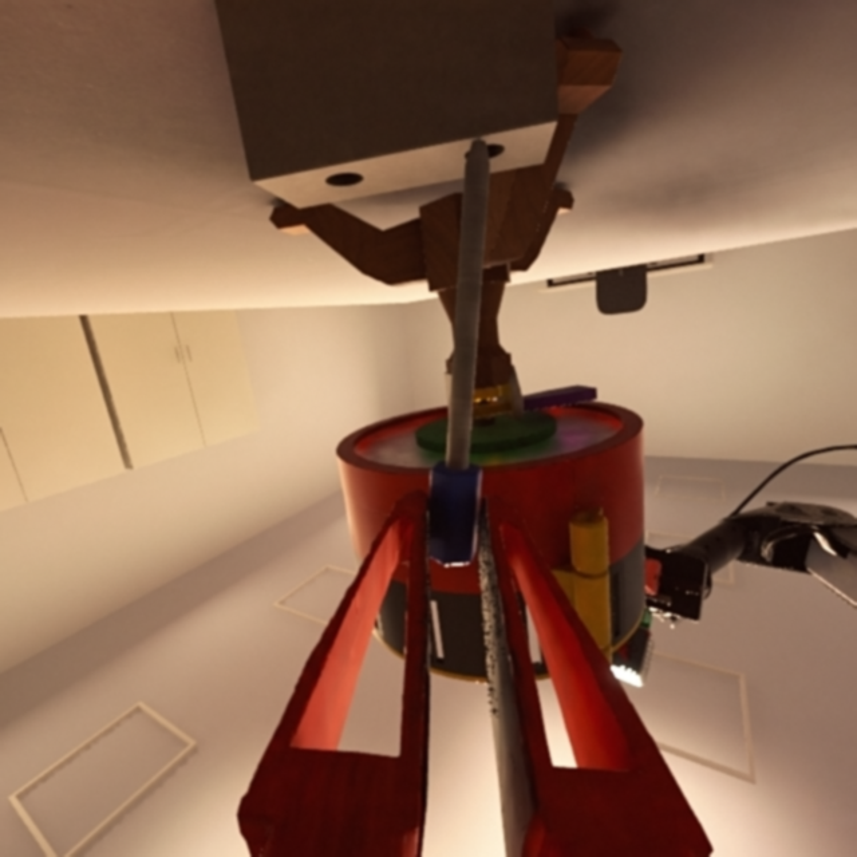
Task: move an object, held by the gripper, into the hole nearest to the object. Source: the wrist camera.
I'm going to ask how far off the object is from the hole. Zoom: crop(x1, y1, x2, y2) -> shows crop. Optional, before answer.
crop(380, 50, 630, 300)
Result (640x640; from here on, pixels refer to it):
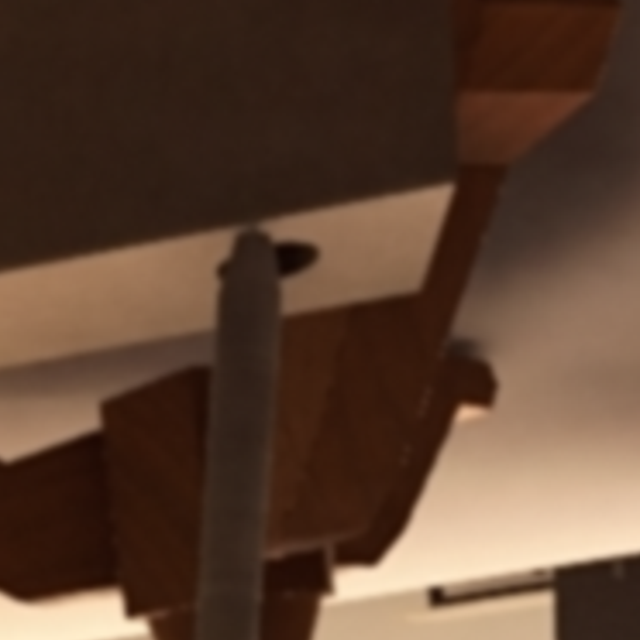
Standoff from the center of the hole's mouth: 1.2 mm
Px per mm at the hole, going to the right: 12.2
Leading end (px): x=253, y=238
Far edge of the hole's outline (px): x=268, y=282
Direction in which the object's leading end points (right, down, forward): [0.05, -0.98, -0.21]
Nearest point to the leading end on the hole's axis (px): x=268, y=279
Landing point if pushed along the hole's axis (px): x=252, y=221

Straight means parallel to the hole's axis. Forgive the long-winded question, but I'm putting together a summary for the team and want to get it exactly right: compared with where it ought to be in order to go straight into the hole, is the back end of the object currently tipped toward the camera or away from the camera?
Toward

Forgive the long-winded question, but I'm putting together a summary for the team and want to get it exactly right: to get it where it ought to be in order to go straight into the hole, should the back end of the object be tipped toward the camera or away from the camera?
Away
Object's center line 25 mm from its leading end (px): x=230, y=582
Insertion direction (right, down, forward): [-0.12, -0.97, -0.23]

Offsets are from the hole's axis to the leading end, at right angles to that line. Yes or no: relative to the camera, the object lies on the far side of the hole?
No

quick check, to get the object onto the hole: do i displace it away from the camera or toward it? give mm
away from the camera, 9.3 mm

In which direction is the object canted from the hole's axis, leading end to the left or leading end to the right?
Right
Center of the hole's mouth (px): x=267, y=263
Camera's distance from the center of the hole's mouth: 11.0 cm
